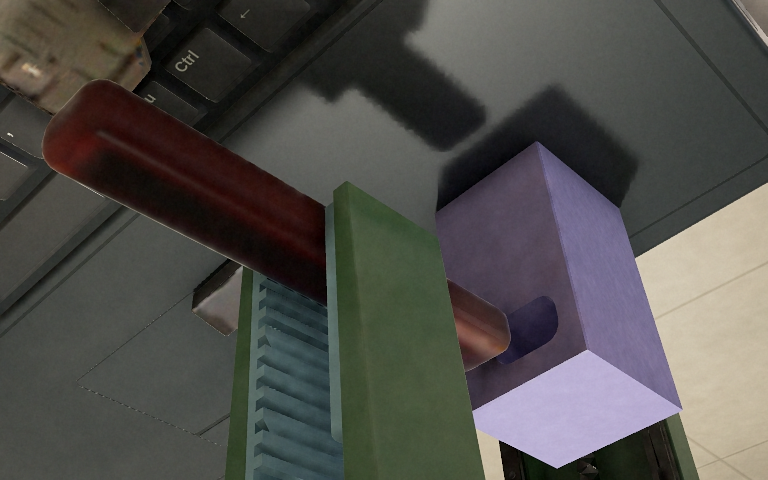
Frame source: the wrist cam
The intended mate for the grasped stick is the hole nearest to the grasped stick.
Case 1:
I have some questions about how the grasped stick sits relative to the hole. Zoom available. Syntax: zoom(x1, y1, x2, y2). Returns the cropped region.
zoom(430, 260, 620, 450)
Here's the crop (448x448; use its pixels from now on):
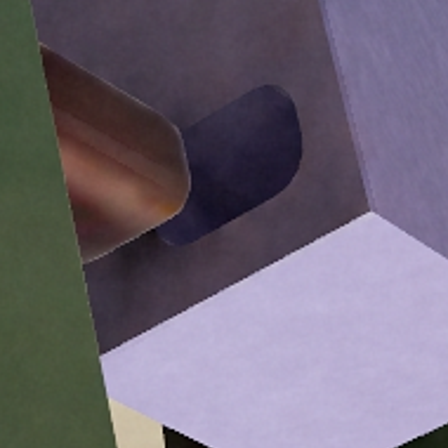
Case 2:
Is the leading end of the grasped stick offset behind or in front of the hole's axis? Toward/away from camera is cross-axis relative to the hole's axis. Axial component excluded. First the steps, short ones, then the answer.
Leading end at (136, 202), hole at (222, 165)
Gap along the axis ≈ 3.7 mm
Pushed straight in, it lands at (162, 217)
Its miss has a component of 25.3 px away from the viewer
Scale that way ≈ 7.72 px/mm
Offset = 25.3 / 7.72 = 3.3 mm
Final answer: Behind
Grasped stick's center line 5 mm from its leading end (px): (100, 182)
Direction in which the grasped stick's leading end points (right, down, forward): [0.71, 0.42, 0.57]
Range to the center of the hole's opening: 19.0 cm
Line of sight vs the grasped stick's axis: 46 degrees
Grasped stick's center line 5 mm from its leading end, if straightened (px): (100, 181)
